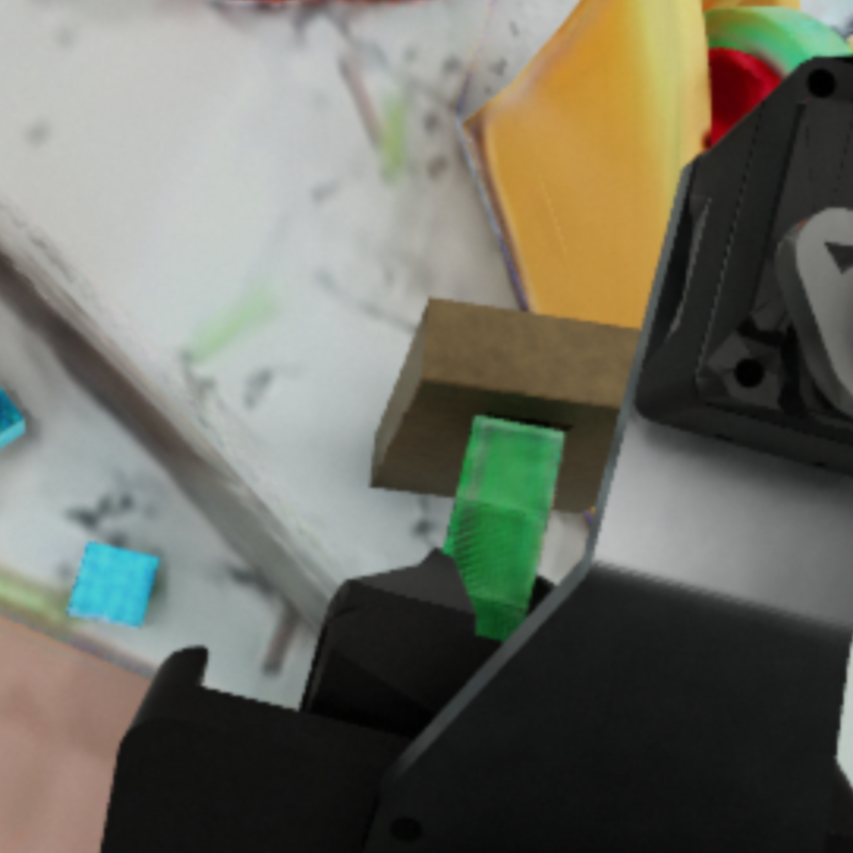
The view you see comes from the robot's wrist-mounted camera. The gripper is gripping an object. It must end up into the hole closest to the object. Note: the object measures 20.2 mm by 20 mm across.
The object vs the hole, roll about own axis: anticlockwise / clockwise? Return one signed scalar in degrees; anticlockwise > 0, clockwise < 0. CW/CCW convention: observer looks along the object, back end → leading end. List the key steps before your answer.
Across its leading end, its midline runs from x=477, y=427 to x=563, y=444
Matched to the hole, that would run from x=478, y=424 to x=561, y=447
So it's rolled about 16° anticlockwise
Final answer: 16

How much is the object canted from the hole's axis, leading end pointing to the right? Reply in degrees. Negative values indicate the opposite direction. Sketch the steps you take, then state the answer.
Leading end at x=520, y=435
30 mm back along its center line: x=492, y=561
If it were straight, that would be at x=511, y=564
The difference has a component of 18.9 px to the left
At about 4.5 px/mm, that's 18.9 / 4.5 = 4.2 mm
Its back end leans asin(4.2 / 30) = 8° that way, so its leading end points to the right
Final answer: 8

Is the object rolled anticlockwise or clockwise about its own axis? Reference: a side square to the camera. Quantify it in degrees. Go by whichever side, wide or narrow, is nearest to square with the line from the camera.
5° anticlockwise

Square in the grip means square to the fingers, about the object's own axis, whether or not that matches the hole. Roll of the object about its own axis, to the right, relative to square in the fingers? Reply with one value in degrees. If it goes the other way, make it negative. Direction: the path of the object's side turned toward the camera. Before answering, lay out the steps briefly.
Across its leading end, its midline runs from x=477, y=427 to x=563, y=444
Square in the fingers, that would run from x=478, y=424 to x=562, y=447
So it's rolled about 16° to the left
Final answer: -16

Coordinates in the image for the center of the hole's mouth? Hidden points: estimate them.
x=518, y=430

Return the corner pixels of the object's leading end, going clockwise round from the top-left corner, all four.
x=474, y=414, x=565, y=431, x=562, y=456, x=480, y=440

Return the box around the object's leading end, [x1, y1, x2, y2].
[474, 414, 565, 456]

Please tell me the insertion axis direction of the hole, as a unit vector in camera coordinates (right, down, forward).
[0.10, -0.97, 0.23]

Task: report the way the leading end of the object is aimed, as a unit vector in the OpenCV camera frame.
[0.24, -0.94, 0.23]

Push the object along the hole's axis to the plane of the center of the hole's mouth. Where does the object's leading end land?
x=521, y=420
